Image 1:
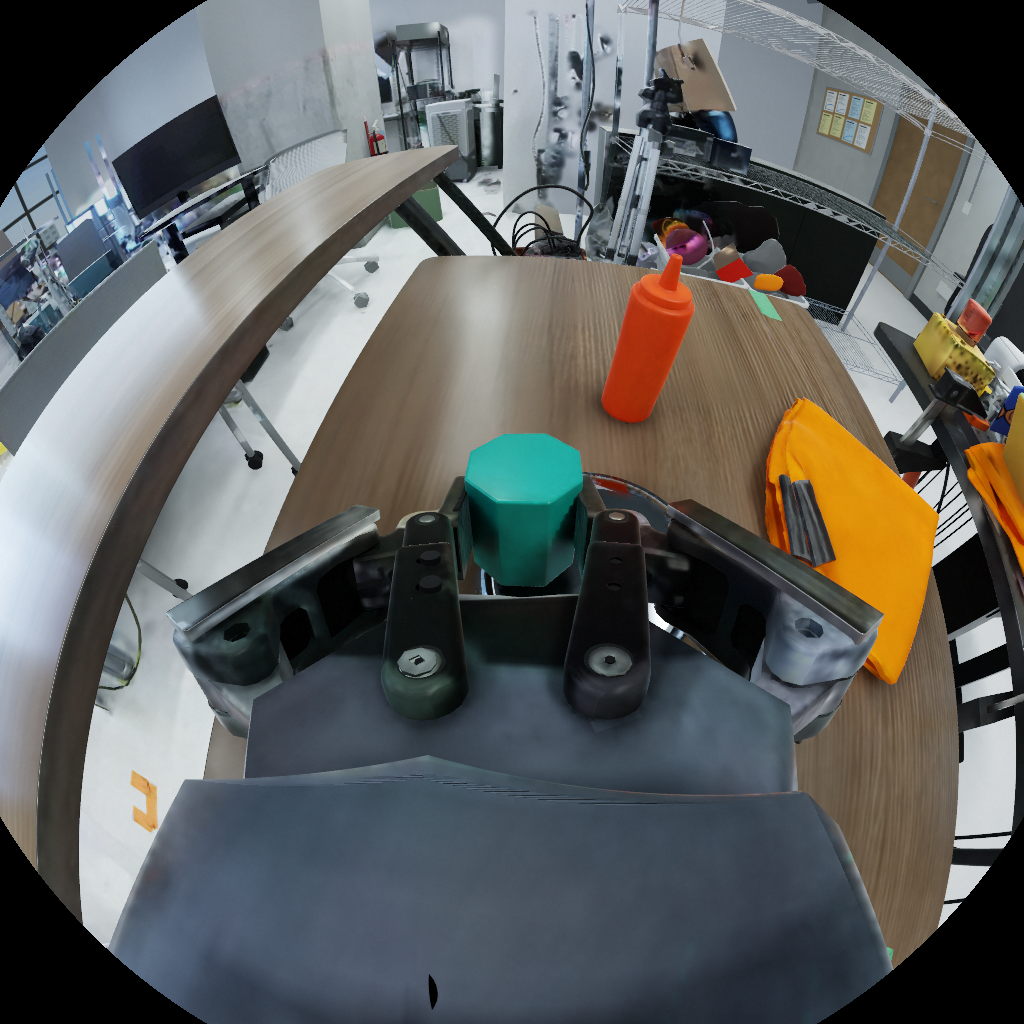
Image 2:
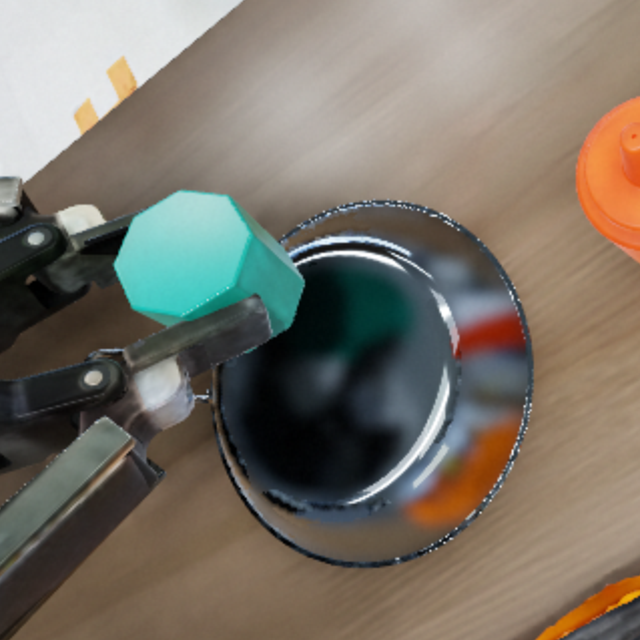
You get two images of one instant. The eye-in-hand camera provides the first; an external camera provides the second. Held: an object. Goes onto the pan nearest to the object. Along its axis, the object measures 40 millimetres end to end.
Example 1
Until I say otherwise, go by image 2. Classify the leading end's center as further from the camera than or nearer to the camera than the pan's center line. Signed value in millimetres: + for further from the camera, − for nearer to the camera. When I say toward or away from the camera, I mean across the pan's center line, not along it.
23.0
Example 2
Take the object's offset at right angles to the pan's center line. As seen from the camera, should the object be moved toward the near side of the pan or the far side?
near
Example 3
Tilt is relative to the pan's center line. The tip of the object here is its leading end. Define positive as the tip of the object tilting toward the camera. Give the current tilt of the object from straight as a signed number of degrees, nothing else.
-11
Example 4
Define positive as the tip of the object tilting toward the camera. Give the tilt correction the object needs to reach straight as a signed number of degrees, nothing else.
11
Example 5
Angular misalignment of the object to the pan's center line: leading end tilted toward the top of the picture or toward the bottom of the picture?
Down
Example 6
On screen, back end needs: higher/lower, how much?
Lower, 12°
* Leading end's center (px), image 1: (524, 547)
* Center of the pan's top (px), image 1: (597, 565)
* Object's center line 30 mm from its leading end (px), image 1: (525, 487)
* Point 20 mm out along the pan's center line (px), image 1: (605, 544)
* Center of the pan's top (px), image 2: (324, 373)
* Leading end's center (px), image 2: (246, 296)
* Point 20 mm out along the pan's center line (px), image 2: (288, 370)
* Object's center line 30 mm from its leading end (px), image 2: (200, 263)
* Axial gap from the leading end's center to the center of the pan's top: 18.7 mm
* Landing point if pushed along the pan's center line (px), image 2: (281, 304)
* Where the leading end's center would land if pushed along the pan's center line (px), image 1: (524, 567)
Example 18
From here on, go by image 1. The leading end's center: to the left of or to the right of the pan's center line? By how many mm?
Left, 30.4 mm
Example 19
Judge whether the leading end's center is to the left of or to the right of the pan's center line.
Left
